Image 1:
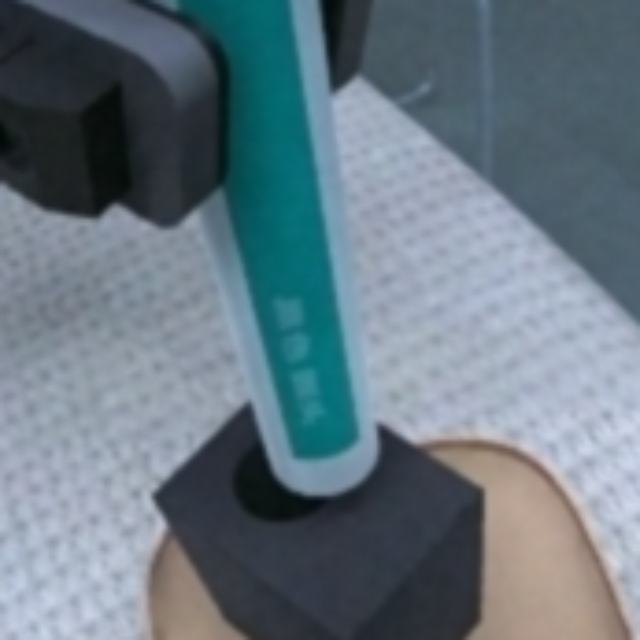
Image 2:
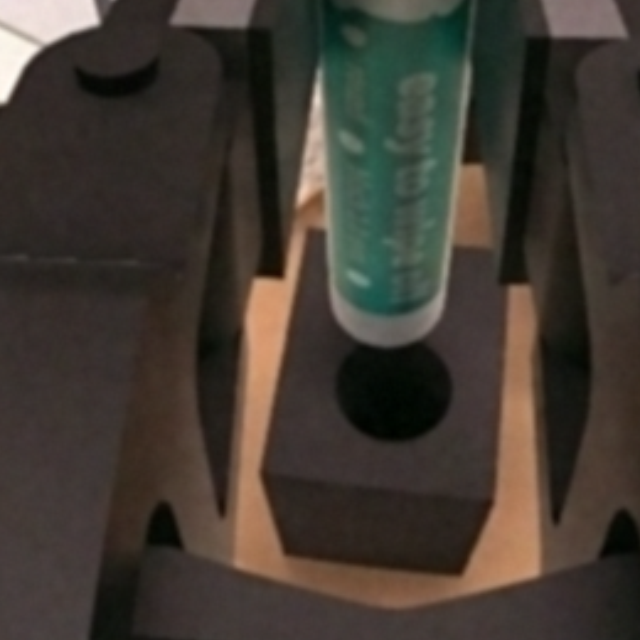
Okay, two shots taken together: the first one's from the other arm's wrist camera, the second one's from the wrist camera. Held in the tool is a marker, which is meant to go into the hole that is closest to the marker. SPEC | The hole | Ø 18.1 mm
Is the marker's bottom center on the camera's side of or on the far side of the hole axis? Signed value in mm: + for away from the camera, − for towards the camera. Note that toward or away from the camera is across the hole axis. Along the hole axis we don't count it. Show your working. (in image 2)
Image 2: bottom at (387, 298), hole at (393, 387)
Image 1: bottom at (324, 451), hole at (285, 475)
Let g be the gap along the axis, d the offset away from image 2's camera, and s the offset to the right in image 2
s ≈ -1.8 mm
In image 2 it looks 13.3 mm out along the axis: 0.39 g + 0.92 d + 0.01 s = 13.3
In image 1 it looks 1.6 mm out along the axis: 0.57 g - 0.68 d - 0.47 s = 1.6
Solving: g = 12.3 mm, d = 9.2 mm
=> 9.2

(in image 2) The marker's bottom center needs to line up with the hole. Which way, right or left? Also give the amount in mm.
1.8 mm right
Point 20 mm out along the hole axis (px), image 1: (261, 403)
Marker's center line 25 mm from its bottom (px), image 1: (300, 343)
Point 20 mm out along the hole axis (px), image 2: (398, 331)
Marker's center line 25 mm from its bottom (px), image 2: (390, 204)
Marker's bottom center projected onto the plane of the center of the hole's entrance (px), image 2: (385, 334)
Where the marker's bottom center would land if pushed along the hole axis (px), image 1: (335, 493)
